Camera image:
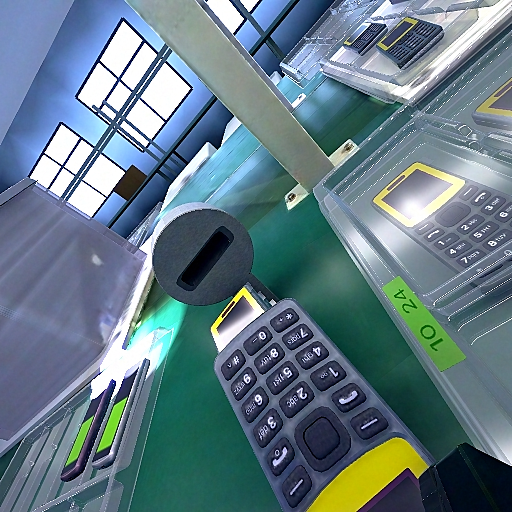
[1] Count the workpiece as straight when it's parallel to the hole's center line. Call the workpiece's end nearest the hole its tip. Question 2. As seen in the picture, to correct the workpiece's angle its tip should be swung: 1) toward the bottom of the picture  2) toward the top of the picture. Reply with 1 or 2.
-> 1
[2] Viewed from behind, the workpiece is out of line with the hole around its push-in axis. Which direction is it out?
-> Clockwise
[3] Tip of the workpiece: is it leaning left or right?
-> Left.
